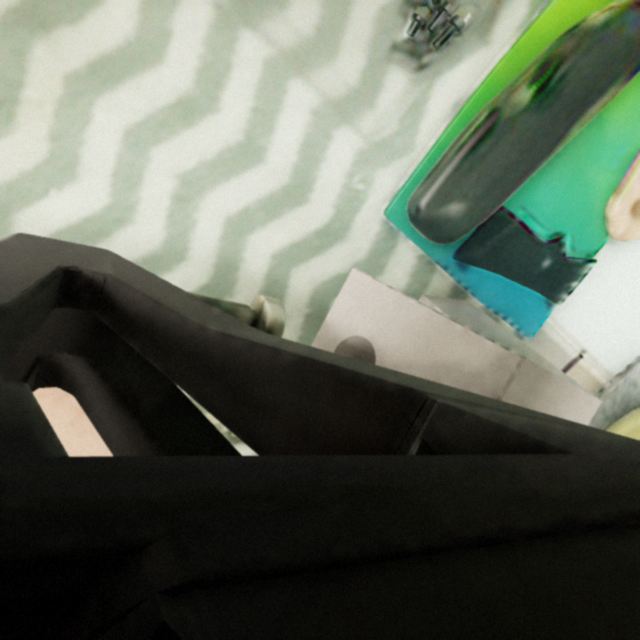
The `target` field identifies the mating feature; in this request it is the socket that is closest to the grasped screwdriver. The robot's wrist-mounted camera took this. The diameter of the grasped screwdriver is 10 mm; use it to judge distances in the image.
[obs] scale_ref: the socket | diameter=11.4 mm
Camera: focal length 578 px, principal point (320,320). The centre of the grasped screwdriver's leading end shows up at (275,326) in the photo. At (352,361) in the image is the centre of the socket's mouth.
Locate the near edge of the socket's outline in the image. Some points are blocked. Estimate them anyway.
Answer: (374,369)
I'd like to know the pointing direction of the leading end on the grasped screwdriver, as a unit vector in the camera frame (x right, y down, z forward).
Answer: [0.84, 0.18, 0.51]
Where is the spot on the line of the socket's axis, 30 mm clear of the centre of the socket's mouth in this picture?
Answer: (254,328)
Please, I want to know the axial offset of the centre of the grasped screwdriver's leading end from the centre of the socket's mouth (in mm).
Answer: 24
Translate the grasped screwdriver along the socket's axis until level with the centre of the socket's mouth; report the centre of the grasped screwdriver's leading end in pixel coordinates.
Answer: (352,353)
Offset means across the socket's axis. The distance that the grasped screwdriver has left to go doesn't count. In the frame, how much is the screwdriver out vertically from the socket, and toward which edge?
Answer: 2 mm, toward the top edge
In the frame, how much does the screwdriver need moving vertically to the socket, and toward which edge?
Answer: 2 mm, toward the bottom edge
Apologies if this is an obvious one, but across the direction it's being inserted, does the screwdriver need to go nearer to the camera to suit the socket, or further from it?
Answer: nearer
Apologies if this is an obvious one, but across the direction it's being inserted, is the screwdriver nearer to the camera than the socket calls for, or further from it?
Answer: further
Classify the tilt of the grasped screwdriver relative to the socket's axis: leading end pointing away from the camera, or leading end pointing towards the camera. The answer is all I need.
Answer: Towards
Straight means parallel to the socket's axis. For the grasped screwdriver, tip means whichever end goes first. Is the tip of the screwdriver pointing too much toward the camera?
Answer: Yes
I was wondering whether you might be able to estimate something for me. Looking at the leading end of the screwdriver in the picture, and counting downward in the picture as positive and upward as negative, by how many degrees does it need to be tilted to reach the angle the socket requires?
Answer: +7°
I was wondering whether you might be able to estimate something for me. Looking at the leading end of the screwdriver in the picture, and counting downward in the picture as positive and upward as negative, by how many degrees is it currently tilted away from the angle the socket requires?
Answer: -7°
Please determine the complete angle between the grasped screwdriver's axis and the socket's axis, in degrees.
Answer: 20
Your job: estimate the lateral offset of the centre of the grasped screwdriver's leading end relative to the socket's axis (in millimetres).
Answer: 2
